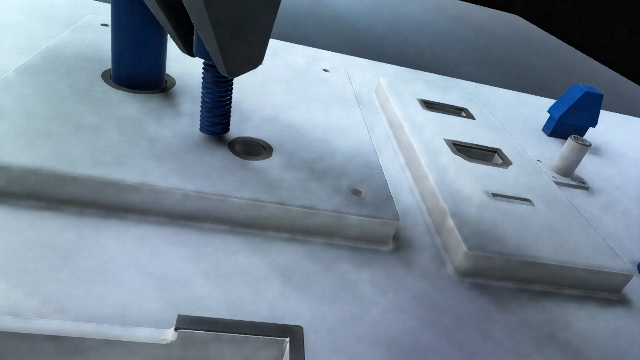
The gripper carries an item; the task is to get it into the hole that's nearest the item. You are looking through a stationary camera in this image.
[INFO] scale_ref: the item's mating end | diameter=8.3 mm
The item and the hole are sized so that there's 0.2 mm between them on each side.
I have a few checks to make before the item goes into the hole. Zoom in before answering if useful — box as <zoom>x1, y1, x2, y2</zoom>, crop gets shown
<zoom>160, 40, 320, 200</zoom>
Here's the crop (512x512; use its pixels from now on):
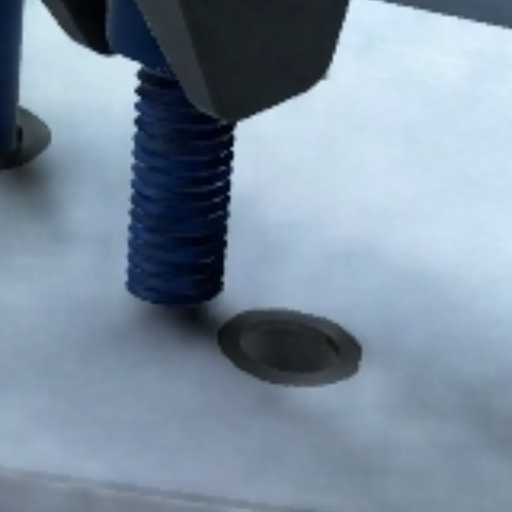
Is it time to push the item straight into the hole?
Not yet. Swing the item's top 3° right and 3° toward the camera, pivoting on its leading end. Move the item 10.5 mm right and 3.2 mm toward the camera. Then push it straight in.
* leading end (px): (174, 286)
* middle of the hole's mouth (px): (290, 345)
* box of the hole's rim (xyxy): [239, 319, 340, 373]
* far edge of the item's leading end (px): (179, 266)
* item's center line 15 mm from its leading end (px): (186, 119)
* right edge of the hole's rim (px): (341, 353)
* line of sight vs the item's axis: 65°
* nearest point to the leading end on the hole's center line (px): (294, 324)
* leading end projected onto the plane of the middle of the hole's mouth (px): (172, 308)
